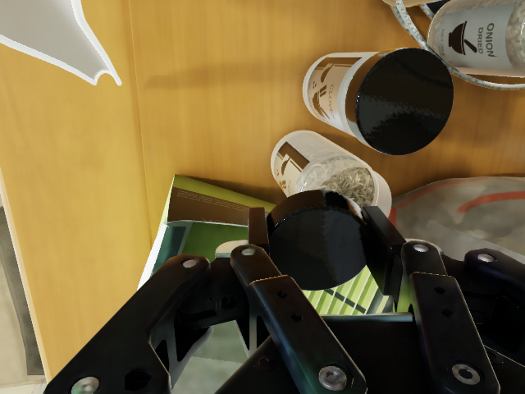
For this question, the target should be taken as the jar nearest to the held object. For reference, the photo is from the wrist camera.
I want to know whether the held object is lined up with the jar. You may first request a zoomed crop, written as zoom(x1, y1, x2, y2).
zoom(170, 80, 410, 320)
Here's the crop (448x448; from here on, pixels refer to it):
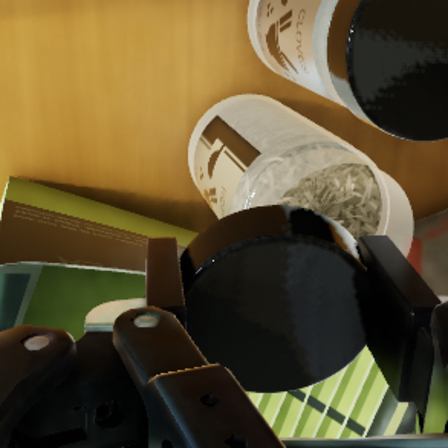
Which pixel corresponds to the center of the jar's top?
[317, 220]
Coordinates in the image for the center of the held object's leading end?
[268, 286]
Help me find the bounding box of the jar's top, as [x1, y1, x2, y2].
[242, 144, 391, 290]
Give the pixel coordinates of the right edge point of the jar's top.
[391, 215]
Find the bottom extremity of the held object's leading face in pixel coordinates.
[261, 357]
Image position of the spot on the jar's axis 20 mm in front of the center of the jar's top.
[348, 248]
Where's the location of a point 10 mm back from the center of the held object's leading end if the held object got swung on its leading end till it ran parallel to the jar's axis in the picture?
[282, 305]
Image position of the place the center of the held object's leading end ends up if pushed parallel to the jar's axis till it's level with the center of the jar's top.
[241, 247]
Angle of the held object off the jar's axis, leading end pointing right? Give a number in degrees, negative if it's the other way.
9
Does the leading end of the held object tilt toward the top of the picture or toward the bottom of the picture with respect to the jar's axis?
up
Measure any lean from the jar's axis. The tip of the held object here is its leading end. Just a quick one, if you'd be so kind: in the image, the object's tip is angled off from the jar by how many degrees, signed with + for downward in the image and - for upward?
-13°
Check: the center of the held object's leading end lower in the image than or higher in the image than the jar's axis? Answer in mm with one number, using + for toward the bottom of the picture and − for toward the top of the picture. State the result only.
6.5
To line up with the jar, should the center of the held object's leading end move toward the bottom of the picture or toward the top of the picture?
up
